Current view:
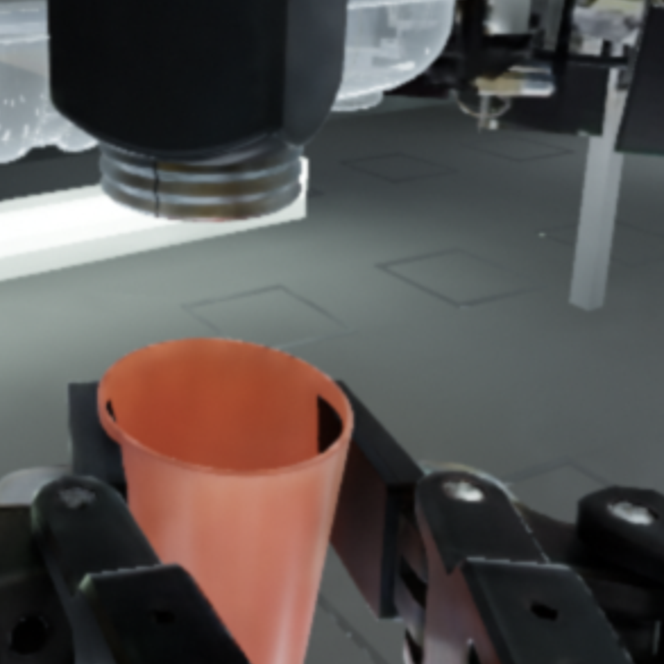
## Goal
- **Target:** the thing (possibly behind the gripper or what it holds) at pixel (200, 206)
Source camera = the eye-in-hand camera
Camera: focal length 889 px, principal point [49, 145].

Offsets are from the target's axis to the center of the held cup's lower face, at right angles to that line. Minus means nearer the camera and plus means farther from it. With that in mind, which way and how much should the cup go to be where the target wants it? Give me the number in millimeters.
+2.0 mm
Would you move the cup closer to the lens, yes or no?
No
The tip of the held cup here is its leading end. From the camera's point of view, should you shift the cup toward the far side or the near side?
The far side
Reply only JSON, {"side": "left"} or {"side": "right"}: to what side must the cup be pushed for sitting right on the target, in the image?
{"side": "left"}
